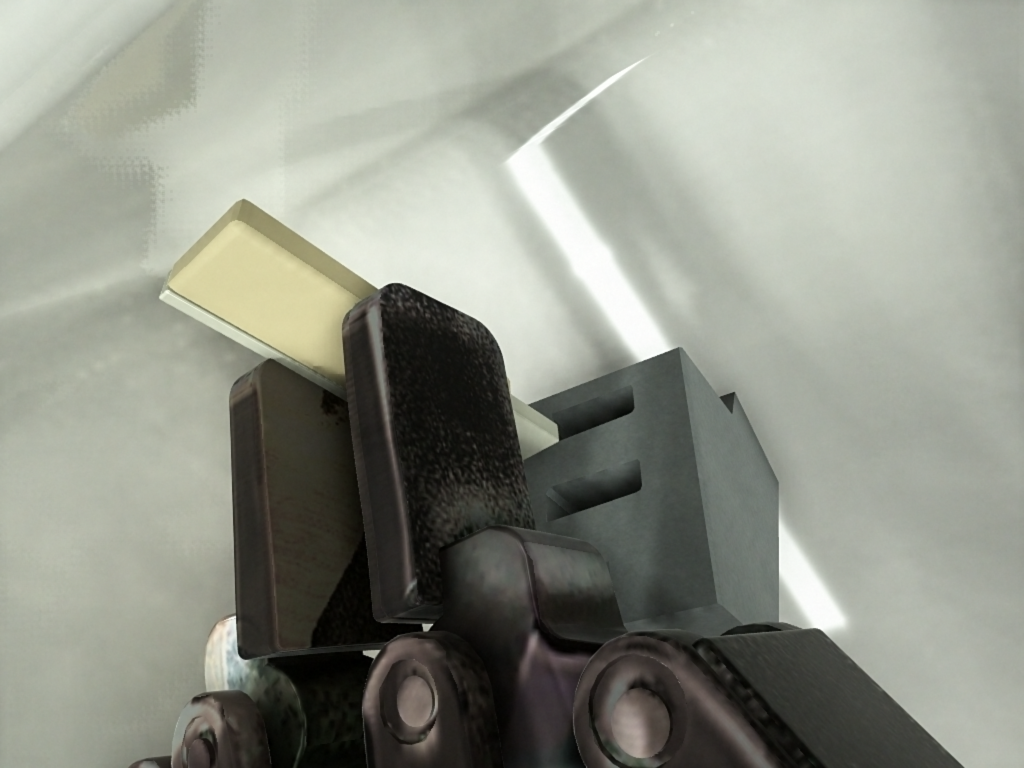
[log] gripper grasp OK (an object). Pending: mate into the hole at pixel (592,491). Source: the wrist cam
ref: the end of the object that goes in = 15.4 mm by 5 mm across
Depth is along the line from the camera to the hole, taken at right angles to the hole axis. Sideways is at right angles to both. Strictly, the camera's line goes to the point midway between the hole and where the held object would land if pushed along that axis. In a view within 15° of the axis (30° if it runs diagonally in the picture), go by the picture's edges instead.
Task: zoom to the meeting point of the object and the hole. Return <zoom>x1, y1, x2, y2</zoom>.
<zoom>210, 100, 800, 690</zoom>
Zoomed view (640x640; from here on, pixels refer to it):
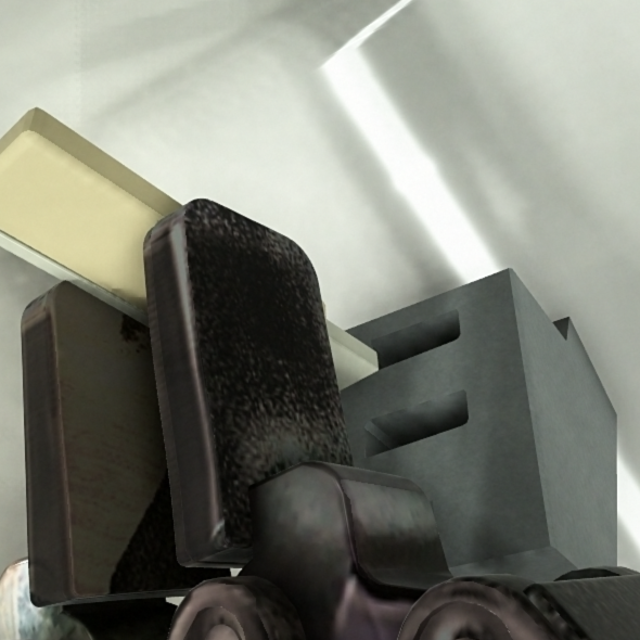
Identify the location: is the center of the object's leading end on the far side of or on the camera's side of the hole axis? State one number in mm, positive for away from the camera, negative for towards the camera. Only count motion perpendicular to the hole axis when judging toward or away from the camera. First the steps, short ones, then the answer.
Leading end at (346, 378), hole at (414, 424)
Gap along the axis ≈ 7.8 mm
Pushed straight in, it lands at (374, 403)
Its miss has a component of 43.0 px away from the camera
Scale that way ≈ 5.25 px/mm
Offset = 43.0 / 5.25 = 8.2 mm
=> 8.2
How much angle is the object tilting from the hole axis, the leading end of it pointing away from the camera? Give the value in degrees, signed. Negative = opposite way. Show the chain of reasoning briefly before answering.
If it were straight, the object would be seen about 46° from end-on
It's seen about 50° from end-on
Its back end leans 50 - 46 = 4° away from the camera, so its leading end points towards the camera
=> -4
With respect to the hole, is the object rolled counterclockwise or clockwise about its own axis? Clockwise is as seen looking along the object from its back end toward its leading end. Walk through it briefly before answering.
Across its leading end, its midline runs from (315, 395) to (379, 361)
Matched to the hole, that would run from (315, 393) to (379, 363)
So it's rolled about 3° counterclockwise
=> counterclockwise
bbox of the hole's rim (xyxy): [364, 390, 468, 457]
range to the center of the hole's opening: 11.8 cm
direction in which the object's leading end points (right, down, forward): [0.67, 0.45, 0.59]
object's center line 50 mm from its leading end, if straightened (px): (82, 149)
